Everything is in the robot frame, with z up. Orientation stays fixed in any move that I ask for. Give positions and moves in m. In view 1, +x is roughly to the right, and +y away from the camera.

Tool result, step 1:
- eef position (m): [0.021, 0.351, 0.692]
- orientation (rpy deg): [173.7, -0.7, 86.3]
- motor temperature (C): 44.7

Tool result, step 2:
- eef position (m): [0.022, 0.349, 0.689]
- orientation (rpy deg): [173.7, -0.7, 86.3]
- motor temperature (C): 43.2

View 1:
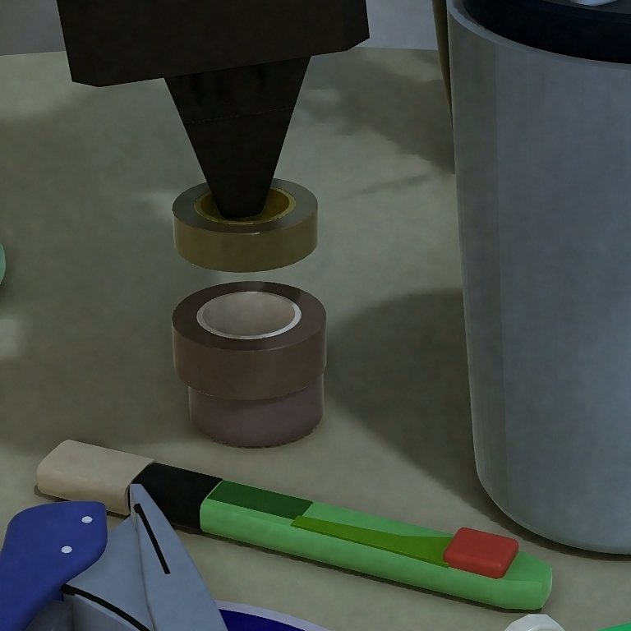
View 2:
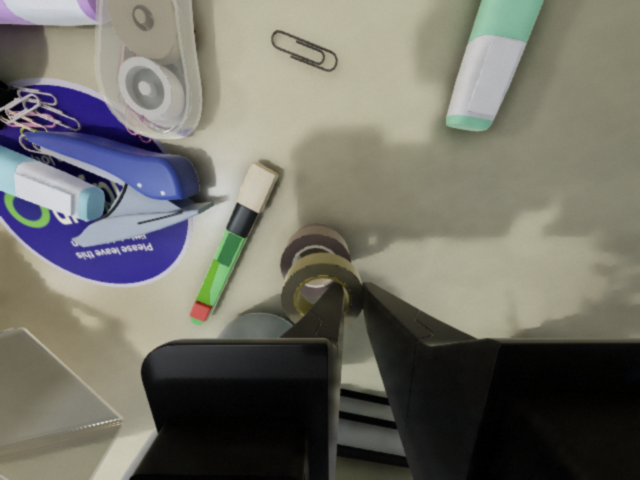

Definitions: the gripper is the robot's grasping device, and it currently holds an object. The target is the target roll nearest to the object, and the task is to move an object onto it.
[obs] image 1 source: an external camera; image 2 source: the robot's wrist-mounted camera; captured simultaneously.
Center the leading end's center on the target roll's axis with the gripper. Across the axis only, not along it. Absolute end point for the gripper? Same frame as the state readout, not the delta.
[0.022, 0.345, 0.689]
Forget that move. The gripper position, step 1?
[0.021, 0.351, 0.692]
